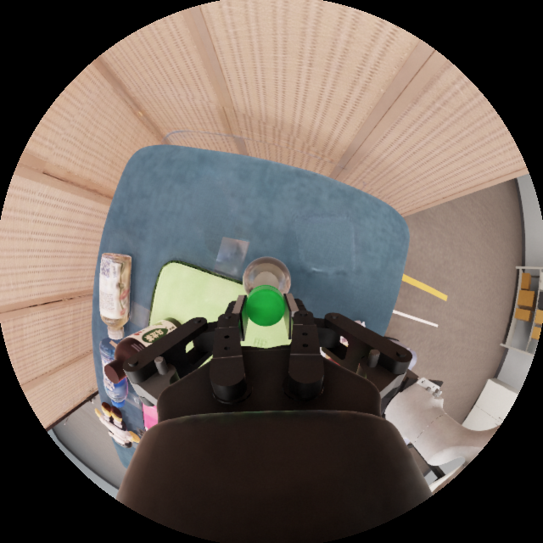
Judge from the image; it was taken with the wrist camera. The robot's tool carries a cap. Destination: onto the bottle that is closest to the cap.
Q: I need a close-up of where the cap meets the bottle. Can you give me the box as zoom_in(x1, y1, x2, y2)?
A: zoom_in(210, 260, 310, 360)
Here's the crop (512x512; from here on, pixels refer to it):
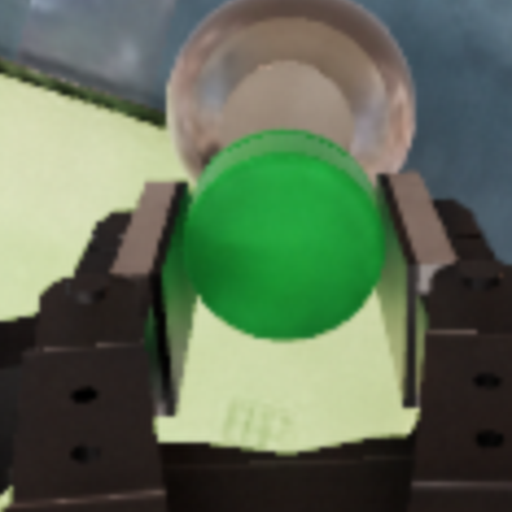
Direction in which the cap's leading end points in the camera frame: [-0.03, -0.13, 0.99]
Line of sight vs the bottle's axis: 6°

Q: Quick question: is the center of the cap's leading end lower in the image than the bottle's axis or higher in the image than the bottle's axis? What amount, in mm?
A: Lower, 11.5 mm

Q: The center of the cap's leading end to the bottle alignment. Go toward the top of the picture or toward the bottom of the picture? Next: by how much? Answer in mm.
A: Up, 11.5 mm
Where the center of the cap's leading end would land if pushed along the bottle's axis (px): [287, 188]
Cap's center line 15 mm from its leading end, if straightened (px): [281, 237]
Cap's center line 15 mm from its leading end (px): [284, 248]

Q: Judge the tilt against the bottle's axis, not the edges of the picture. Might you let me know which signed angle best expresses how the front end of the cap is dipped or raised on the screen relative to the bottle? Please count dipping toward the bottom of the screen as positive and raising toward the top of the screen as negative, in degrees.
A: -6°

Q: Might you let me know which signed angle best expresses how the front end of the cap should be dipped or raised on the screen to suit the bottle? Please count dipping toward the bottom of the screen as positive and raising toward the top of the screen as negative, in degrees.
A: +6°
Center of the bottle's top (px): [286, 130]
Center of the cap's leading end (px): [284, 218]
